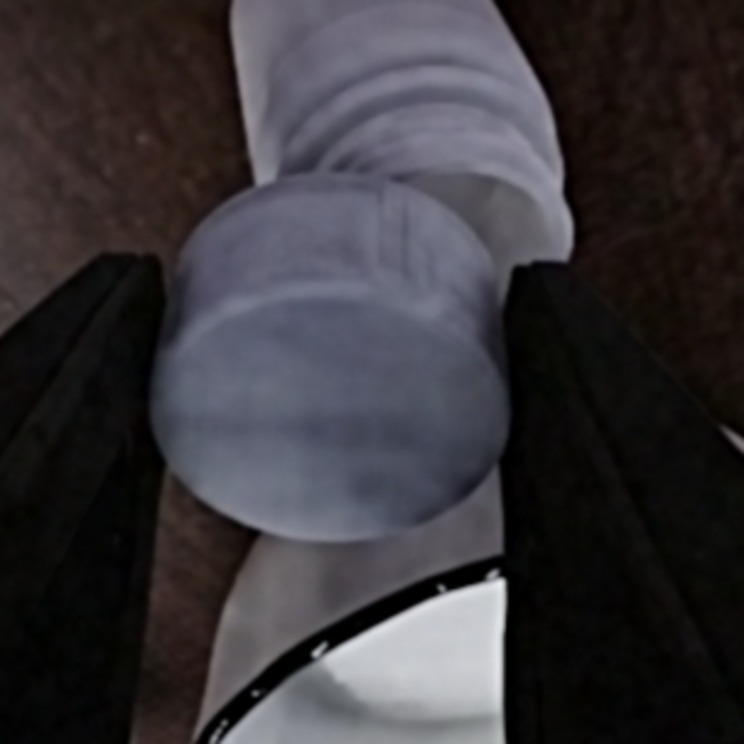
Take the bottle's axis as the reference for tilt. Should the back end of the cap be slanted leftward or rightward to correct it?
It should be slanted rightward.
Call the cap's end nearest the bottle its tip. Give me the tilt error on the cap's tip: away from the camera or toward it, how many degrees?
Away from the camera, 6°
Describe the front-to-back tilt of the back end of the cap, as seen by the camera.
Leaning toward the camera
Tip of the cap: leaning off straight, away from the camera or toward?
Away
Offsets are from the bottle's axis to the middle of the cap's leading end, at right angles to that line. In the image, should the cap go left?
No
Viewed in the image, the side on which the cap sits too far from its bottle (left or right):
Left
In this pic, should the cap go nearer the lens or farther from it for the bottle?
Farther
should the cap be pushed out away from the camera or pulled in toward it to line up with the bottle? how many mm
pushed out away from the camera, 3 mm
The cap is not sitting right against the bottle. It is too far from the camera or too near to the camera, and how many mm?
Too near to the camera, by 3 mm.
